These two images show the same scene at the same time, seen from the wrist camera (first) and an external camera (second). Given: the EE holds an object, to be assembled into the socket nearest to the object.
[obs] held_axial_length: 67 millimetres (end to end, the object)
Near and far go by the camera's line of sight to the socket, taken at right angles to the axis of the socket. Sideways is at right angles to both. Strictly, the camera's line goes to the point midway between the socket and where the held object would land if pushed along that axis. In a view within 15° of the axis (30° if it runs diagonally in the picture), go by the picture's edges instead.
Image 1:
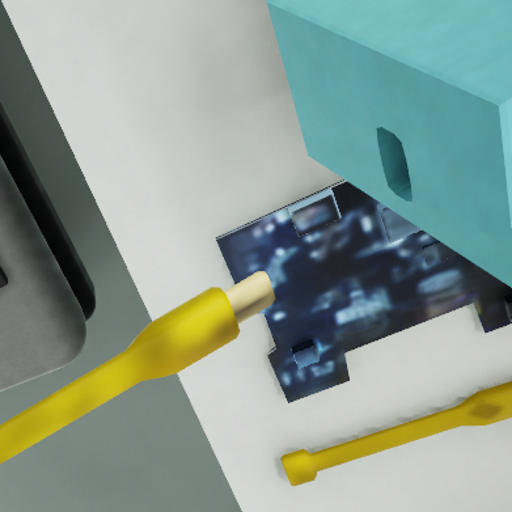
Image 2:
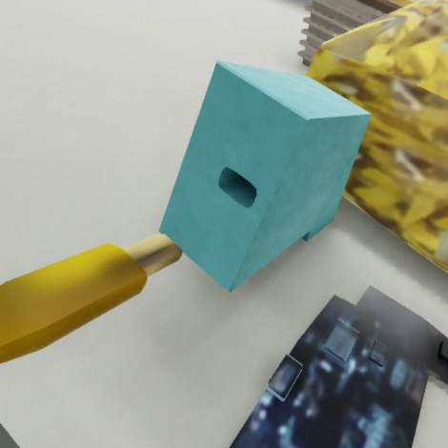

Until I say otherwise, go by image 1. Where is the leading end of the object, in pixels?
(269, 285)

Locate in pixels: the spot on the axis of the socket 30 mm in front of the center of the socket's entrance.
(214, 277)

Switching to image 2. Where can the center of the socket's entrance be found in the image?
(237, 187)

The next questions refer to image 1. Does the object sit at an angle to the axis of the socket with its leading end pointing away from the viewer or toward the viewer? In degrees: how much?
1° toward

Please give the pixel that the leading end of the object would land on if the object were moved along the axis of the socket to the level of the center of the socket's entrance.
(400, 204)

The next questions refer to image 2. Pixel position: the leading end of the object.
(172, 244)

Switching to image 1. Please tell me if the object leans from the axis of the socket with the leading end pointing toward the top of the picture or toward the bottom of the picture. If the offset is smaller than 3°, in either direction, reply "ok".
ok

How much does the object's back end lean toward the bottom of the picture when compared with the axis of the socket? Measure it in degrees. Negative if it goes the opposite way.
-1

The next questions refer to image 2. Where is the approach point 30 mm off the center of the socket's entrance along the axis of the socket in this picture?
(96, 236)

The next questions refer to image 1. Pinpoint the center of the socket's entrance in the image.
(394, 165)

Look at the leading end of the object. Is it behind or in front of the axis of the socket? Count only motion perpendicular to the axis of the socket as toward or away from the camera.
Behind

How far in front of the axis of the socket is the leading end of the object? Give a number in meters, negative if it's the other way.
-0.0048

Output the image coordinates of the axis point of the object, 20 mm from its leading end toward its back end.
(155, 353)

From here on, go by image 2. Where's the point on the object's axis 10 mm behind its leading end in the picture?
(106, 276)

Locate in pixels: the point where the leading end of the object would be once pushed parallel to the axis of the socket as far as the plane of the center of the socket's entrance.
(258, 204)

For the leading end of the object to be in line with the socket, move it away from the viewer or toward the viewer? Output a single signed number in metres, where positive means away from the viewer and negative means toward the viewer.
+0.0041

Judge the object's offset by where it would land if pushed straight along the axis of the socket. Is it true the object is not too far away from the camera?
Yes
